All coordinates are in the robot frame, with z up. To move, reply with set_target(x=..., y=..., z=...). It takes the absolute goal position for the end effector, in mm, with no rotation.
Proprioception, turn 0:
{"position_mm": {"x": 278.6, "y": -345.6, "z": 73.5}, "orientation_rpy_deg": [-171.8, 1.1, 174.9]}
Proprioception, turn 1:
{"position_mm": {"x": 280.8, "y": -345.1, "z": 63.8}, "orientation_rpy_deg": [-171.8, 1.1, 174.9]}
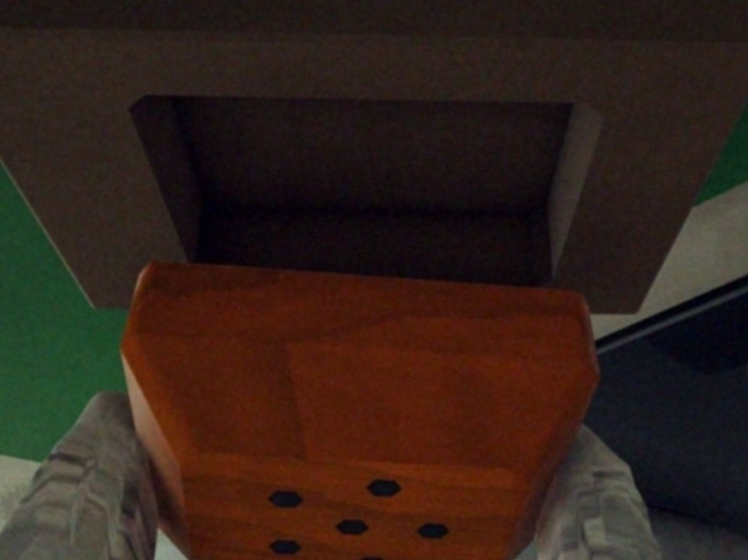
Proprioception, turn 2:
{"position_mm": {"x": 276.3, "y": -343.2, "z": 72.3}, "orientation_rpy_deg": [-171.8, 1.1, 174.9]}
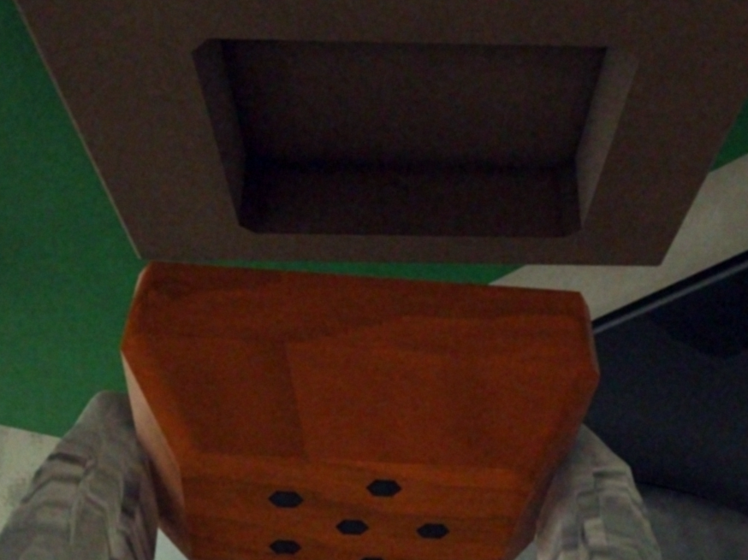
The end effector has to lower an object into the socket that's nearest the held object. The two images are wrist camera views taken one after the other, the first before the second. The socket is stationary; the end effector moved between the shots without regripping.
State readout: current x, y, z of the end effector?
{"x": 276.3, "y": -343.2, "z": 72.3}
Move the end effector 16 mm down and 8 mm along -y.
set_target(x=276.3, y=-351.2, z=56.3)
